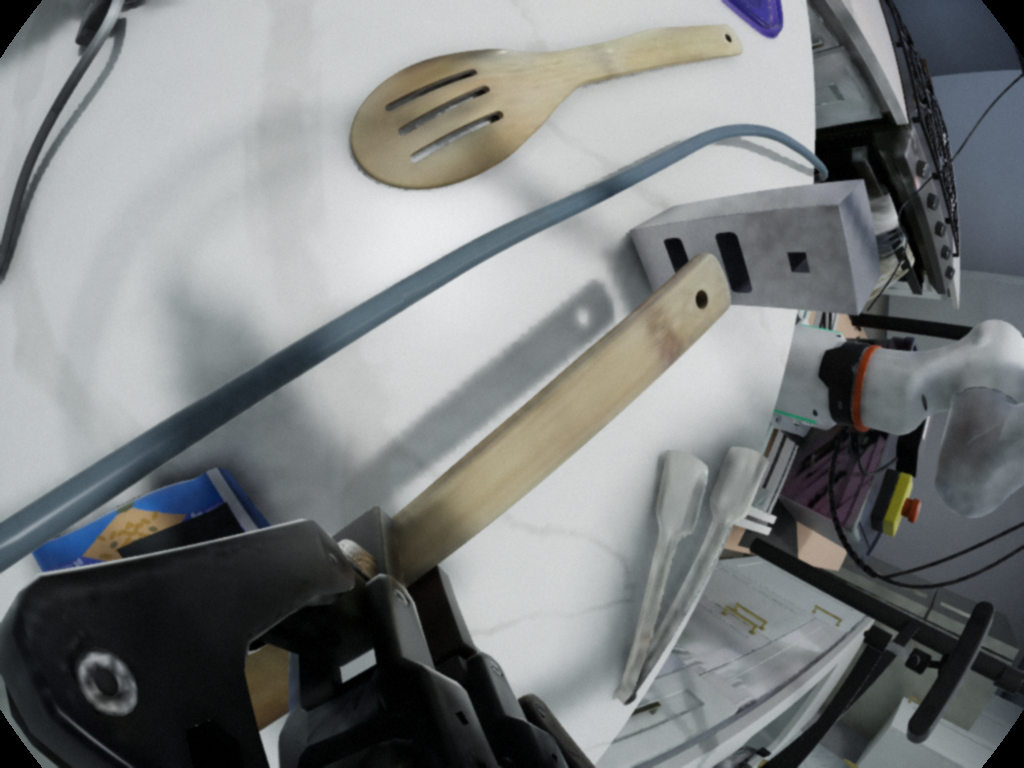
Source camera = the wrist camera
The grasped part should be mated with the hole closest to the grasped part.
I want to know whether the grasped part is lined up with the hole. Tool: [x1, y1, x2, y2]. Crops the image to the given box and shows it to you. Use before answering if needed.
[510, 130, 790, 410]
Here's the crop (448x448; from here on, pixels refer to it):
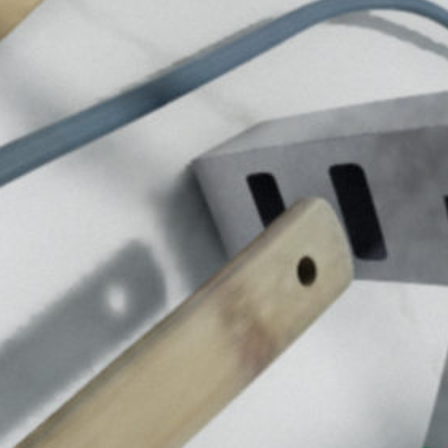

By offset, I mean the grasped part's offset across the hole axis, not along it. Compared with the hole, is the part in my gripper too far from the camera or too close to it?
It's too close to the camera.

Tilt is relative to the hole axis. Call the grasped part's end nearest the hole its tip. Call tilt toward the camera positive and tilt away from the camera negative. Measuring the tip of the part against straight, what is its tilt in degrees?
+2.4°

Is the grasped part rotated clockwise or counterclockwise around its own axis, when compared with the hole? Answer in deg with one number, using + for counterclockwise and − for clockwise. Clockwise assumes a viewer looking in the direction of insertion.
1.9

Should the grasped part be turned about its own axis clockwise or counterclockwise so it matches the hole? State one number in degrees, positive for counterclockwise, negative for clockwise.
-1.9

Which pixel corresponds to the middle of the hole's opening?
x=358, y=213

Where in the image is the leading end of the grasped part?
x=333, y=232

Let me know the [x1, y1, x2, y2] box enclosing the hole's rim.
[326, 162, 389, 261]

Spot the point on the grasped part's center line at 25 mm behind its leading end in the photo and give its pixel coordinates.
x=280, y=282

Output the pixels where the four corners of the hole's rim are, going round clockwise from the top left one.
x=326, y=165, x=361, y=162, x=389, y=261, x=355, y=260

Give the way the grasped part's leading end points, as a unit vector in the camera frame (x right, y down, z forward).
[0.76, -0.61, 0.23]

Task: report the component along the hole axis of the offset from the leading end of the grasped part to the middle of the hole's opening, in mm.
14.8

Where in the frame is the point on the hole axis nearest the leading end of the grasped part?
x=330, y=235

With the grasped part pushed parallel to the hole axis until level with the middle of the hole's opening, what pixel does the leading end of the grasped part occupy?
x=361, y=210

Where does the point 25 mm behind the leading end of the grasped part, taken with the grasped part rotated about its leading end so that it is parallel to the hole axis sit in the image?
x=278, y=275
